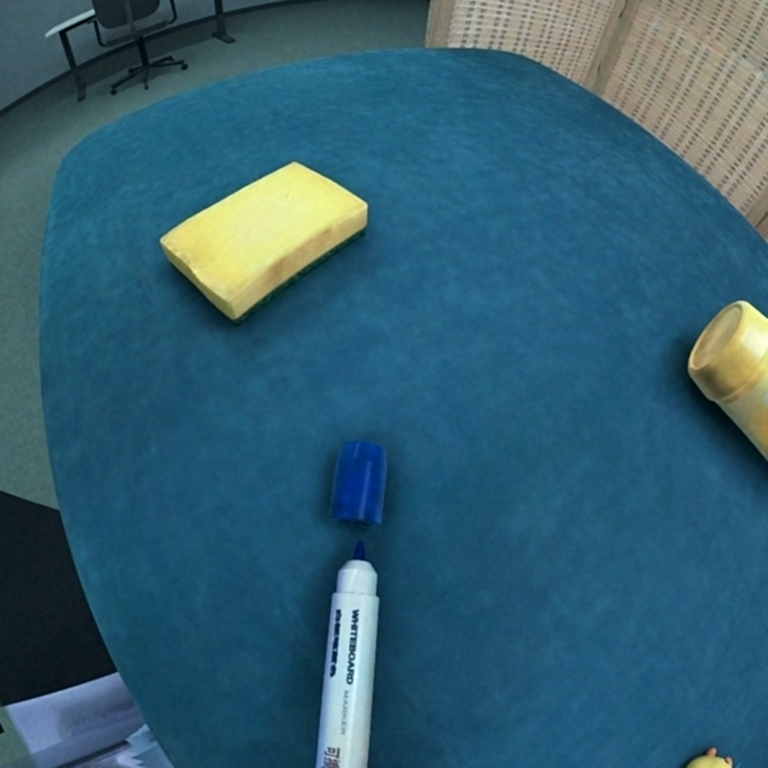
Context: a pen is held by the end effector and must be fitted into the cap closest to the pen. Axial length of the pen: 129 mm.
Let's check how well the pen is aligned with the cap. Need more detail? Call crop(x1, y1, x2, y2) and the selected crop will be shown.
crop(290, 490, 420, 620)
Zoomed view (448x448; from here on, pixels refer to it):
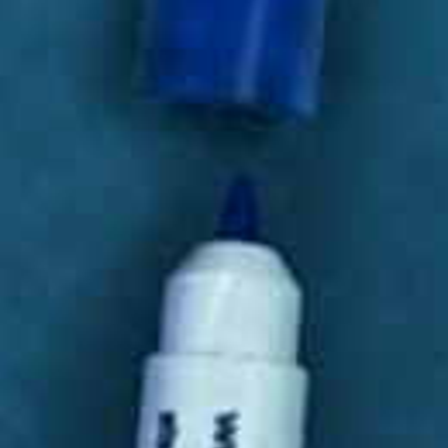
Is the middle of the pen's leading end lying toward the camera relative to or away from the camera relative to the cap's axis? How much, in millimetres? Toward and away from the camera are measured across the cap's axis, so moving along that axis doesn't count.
Can't tell exactly from this view: probably between 13.0 mm toward and 6.0 mm away. A closer look or another angle would help.
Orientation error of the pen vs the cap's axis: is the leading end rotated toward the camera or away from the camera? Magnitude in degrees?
Away, 15°
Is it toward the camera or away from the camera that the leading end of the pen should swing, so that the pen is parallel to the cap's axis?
Toward
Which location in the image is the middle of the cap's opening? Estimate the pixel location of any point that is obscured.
[222, 110]
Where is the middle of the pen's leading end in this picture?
[243, 177]
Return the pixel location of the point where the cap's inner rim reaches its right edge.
[287, 118]
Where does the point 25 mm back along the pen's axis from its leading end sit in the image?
[222, 414]
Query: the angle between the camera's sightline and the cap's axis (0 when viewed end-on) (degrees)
85°
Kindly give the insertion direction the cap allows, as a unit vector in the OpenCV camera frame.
[0.10, -0.90, 0.43]
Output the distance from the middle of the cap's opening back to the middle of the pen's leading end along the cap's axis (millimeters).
7.1 mm
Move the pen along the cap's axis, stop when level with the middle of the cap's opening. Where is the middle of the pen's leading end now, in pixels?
[251, 110]
